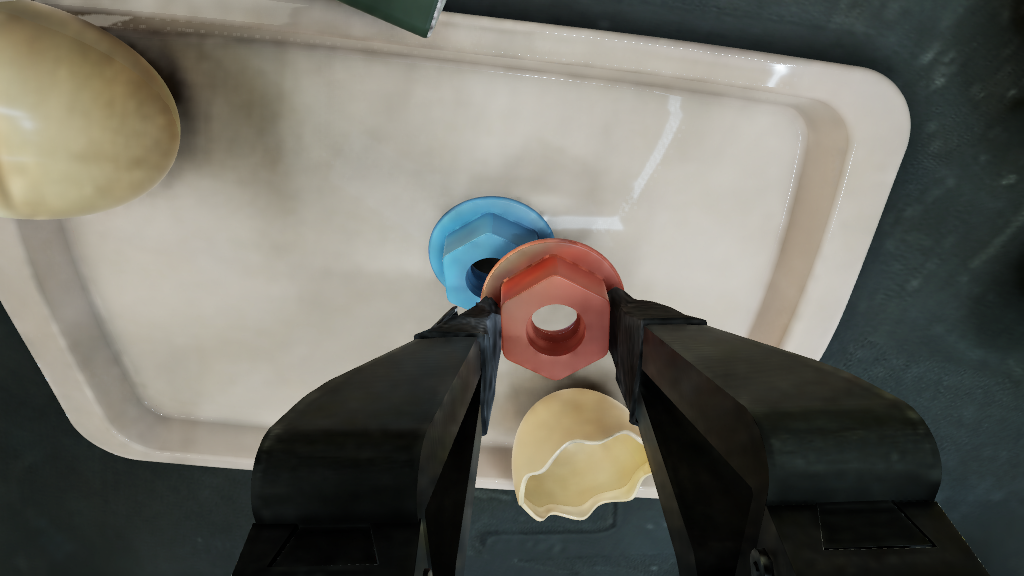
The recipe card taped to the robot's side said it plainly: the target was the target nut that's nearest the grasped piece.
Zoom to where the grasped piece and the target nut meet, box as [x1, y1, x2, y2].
[360, 110, 700, 450]
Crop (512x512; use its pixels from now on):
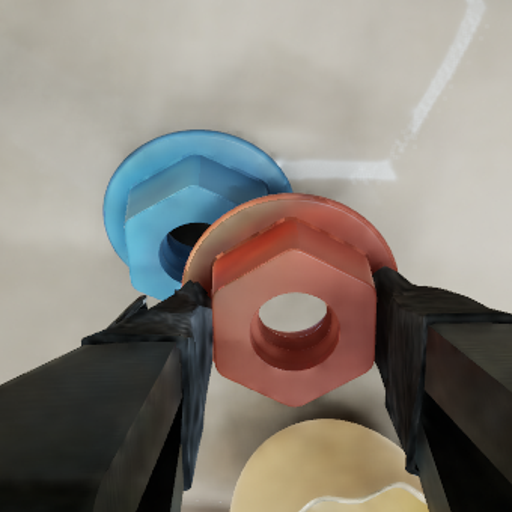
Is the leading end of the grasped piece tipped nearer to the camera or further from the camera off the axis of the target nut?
further
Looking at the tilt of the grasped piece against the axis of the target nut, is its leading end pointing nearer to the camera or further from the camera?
further
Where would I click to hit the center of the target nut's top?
(197, 255)
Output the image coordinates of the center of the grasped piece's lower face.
(289, 291)
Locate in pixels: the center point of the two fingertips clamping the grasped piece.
(290, 301)
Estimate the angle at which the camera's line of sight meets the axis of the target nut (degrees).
35
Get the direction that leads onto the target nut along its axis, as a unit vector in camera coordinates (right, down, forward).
[0.00, -0.59, 0.81]
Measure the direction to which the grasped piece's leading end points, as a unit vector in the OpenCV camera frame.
[0.00, -0.43, 0.90]
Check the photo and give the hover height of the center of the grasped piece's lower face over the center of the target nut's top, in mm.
10.3
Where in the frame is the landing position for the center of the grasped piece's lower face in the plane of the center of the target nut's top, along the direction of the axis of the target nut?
(286, 254)
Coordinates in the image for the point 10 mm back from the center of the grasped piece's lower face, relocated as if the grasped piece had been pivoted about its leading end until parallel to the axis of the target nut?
(293, 331)
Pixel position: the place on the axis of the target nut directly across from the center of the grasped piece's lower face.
(195, 293)
